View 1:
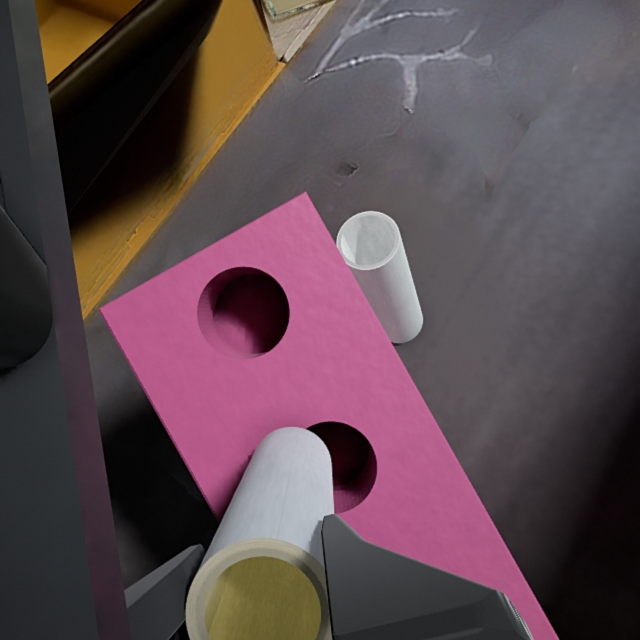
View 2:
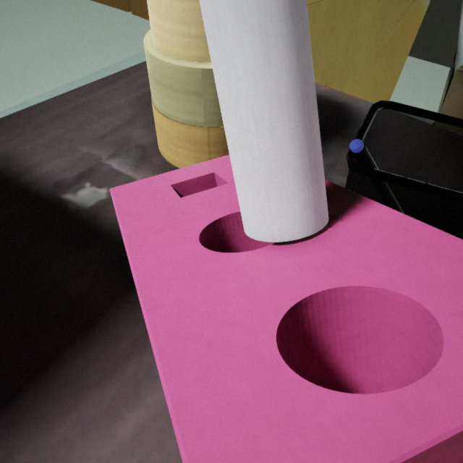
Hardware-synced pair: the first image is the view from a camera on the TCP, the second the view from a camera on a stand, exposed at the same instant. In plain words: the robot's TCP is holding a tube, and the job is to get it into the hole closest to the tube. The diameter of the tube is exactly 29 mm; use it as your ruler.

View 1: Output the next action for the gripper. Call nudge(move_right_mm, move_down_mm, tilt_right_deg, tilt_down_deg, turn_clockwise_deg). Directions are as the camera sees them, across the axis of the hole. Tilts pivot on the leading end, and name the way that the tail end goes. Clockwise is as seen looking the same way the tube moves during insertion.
nudge(14.3, 0.7, 0, -1, 0)
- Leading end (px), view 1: [291, 466]
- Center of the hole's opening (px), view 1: [330, 467]
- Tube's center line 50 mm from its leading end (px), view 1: [283, 510]
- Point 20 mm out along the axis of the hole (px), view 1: [331, 481]
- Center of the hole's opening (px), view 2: [245, 228]
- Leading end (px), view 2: [285, 222]
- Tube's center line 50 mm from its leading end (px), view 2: [262, 69]
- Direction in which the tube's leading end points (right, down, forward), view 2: [0.19, 0.90, 0.40]
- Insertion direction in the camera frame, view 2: [0.19, 0.89, 0.42]
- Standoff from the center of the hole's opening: 1 mm
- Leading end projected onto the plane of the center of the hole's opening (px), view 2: [286, 225]
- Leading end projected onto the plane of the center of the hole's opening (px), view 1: [291, 465]
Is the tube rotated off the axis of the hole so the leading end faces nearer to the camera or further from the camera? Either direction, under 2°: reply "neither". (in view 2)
neither
